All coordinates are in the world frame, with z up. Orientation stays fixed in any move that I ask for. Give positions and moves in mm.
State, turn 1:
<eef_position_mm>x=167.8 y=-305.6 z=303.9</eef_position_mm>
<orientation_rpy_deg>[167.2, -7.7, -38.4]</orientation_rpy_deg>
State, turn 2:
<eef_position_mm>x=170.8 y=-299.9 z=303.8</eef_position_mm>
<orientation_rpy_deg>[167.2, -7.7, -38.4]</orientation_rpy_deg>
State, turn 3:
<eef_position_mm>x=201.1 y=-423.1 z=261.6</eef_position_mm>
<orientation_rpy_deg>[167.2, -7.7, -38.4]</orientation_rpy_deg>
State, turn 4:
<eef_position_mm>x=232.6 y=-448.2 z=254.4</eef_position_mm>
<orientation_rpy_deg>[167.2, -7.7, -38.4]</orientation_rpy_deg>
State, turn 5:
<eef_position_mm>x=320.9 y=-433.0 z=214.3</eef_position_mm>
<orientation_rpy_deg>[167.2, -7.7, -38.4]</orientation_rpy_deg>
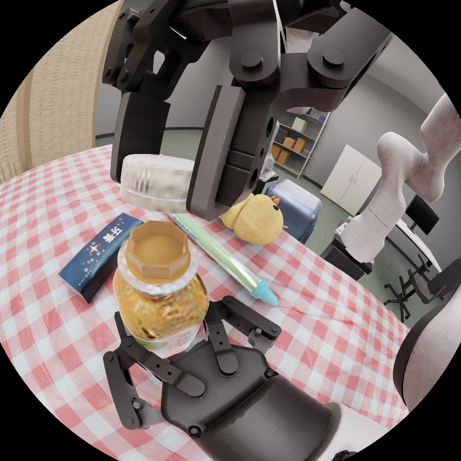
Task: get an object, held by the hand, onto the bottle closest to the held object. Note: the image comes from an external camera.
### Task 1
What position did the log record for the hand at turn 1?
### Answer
x=167.8 y=-305.6 z=303.9

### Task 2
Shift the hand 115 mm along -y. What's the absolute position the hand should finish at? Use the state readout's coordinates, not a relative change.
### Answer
x=320.9 y=-548.0 z=214.3

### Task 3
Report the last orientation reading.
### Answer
[167.2, -7.7, -38.4]

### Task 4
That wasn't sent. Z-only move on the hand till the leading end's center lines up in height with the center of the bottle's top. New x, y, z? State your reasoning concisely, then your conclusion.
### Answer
Now at x=320.9 y=-433.0 z=214.3
Move by x=0.0 y=0.0 z=-23.2
x: 320.9 + 0.0 = 320.9
y: -433.0 + 0.0 = -433.0
z: 214.3 - 23.2 = 191.1
=> x=320.9 y=-433.0 z=191.1
